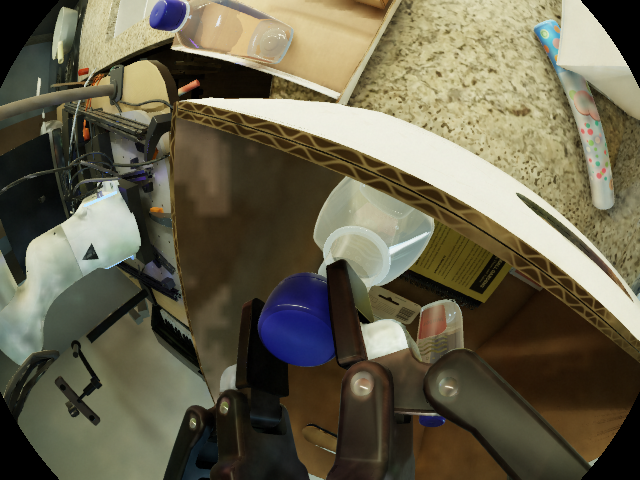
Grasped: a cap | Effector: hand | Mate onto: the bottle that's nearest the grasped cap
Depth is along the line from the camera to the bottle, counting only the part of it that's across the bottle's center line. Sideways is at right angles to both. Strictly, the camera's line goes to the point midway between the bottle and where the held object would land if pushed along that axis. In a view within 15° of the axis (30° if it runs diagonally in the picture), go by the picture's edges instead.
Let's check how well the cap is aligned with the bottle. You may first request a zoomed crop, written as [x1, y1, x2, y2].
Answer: [250, 210, 430, 390]
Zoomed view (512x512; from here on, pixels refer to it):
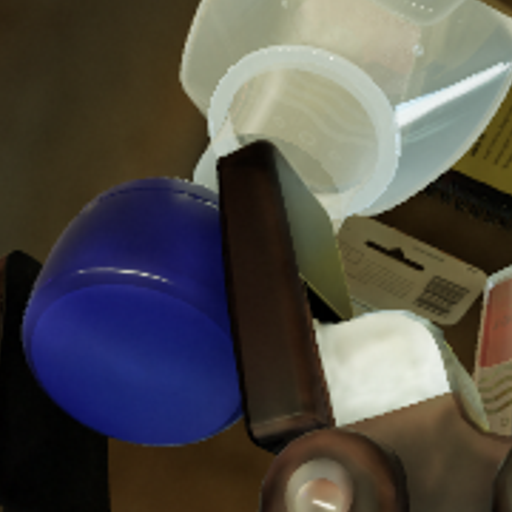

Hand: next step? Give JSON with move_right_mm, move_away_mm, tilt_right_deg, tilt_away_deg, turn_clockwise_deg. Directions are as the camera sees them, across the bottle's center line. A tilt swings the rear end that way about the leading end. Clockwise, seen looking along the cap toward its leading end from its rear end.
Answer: {"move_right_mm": 6.7, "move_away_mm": -9.6, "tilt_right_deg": -9, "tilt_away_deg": 14, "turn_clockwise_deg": 0}
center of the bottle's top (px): (265, 203)
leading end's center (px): (170, 268)
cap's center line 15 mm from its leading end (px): (147, 334)
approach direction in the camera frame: [0.39, -0.44, 0.81]
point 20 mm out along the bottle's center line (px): (213, 294)
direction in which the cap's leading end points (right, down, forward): [0.15, -0.32, 0.93]
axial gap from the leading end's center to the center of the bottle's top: 12.0 mm
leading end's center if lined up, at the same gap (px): (236, 254)
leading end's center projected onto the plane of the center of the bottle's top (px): (203, 219)
